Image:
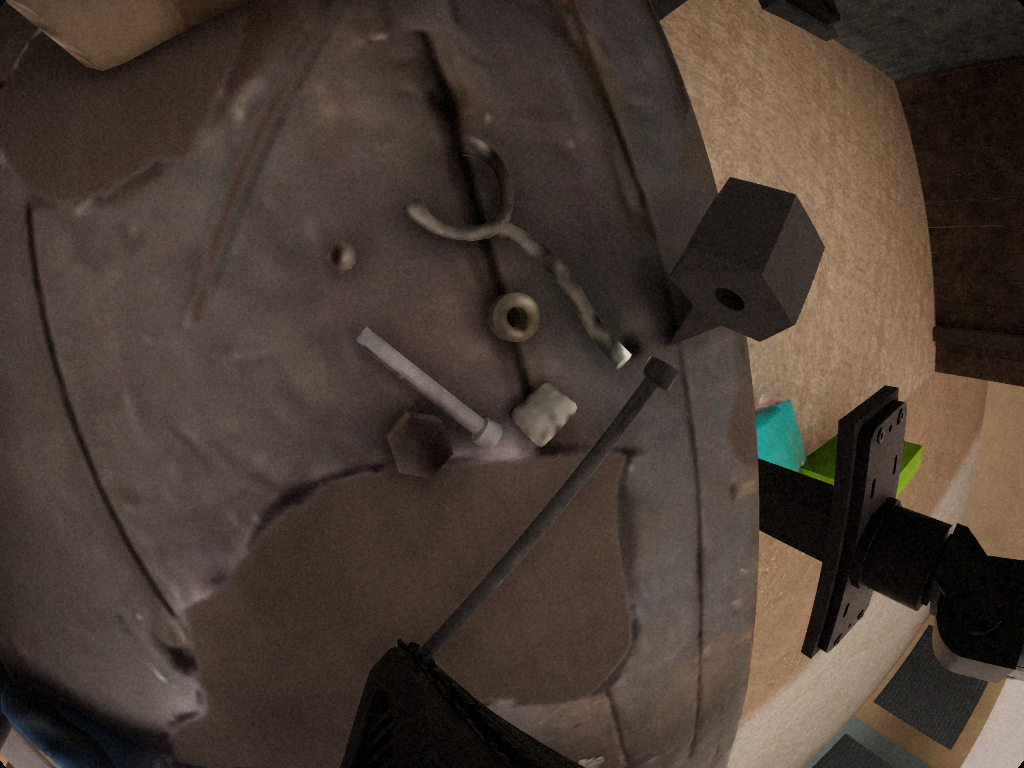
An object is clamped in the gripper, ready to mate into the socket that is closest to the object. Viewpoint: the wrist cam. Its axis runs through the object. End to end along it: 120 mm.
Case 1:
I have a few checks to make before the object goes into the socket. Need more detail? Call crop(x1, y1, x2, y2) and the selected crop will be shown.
crop(560, 200, 830, 470)
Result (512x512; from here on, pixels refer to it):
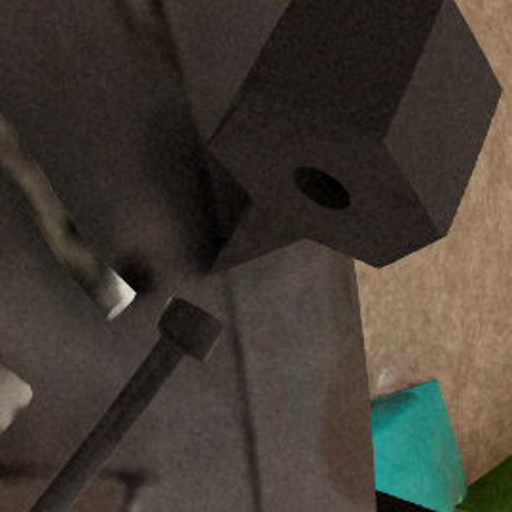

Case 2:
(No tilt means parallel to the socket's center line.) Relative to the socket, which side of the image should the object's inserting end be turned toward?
Left

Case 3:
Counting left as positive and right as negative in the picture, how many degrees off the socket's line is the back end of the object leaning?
4.2°

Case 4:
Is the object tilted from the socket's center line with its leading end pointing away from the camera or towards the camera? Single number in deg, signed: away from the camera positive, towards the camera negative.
-5.2
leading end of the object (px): (199, 311)
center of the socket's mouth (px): (321, 188)
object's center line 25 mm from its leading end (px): (75, 482)
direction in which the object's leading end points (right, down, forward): [0.60, -0.80, -0.03]
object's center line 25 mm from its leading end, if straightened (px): (88, 490)
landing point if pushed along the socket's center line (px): (283, 161)
